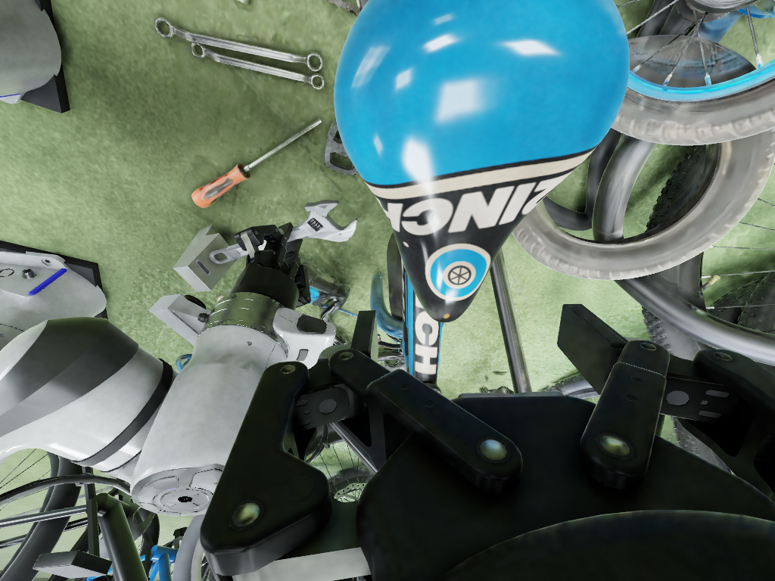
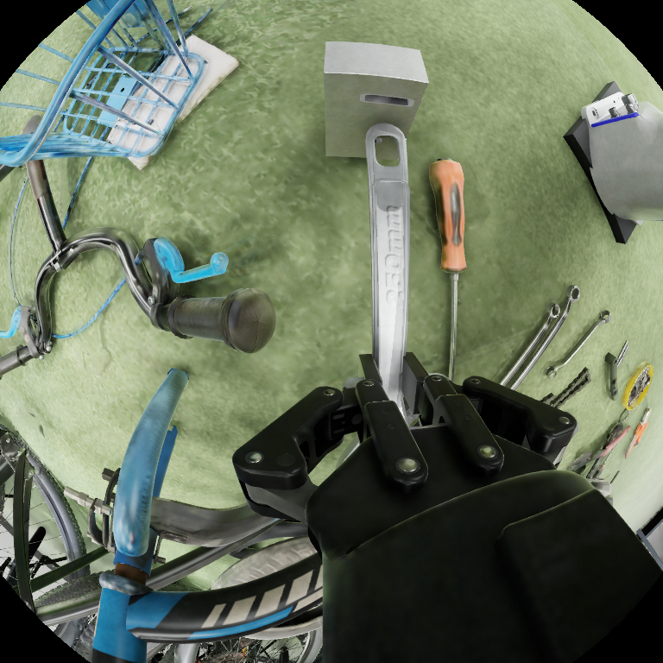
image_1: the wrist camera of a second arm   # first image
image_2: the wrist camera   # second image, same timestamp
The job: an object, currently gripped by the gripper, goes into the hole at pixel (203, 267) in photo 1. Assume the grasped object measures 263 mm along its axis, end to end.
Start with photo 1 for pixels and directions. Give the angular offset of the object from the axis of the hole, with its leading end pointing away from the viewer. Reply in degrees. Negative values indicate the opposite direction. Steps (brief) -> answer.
If it were straight, the object would be seen about 38° from end-on
It's seen about 46° from end-on
Its back end leans 46 - 38 = 8° away from the viewer, so its leading end points toward the viewer
Answer: -8
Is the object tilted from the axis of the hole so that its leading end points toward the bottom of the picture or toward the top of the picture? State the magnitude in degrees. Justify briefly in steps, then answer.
Leading end at (211, 259)
50 mm back along its center line: (235, 252)
If it were straight, that would be at (233, 256)
The difference has a component of 4.5 px toward the top of the picture
At about 0.64 px/mm, that's 4.5 / 0.64 = 7.0 mm
Its back end leans asin(7.0 / 50) = 8° that way, so its leading end points toward the bottom of the picture
Answer: 8° down
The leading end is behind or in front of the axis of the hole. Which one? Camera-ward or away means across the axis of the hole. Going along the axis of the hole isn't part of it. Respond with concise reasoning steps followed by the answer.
Photo 1: leading end at (211, 259), hole at (203, 267)
Photo 2: leading end at (384, 124), hole at (387, 99)
Let g be the gap along the axis, d the offset away from photo 1's camera, and s the offset downward in photo 1
s ≈ -11.2 mm
In photo 1 it looks 13.8 mm out along the axis: 0.6 g + 0.8 d + 0.01 s = 13.8
In photo 2 it looks -3.4 mm across the axis (right is positive): -0.76 d - 0.65 s = -3.4
Solving: g = 4.4 mm, d = 14.1 mm
Answer: behind
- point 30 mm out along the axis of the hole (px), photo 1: (216, 266)
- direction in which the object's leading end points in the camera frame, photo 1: [-0.93, 0.20, 0.32]
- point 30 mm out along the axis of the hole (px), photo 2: (391, 136)
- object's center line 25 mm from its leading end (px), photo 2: (386, 158)
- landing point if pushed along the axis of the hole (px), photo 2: (383, 119)
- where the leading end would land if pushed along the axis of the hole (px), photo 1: (209, 259)
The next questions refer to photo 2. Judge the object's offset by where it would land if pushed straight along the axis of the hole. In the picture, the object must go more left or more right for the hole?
More right
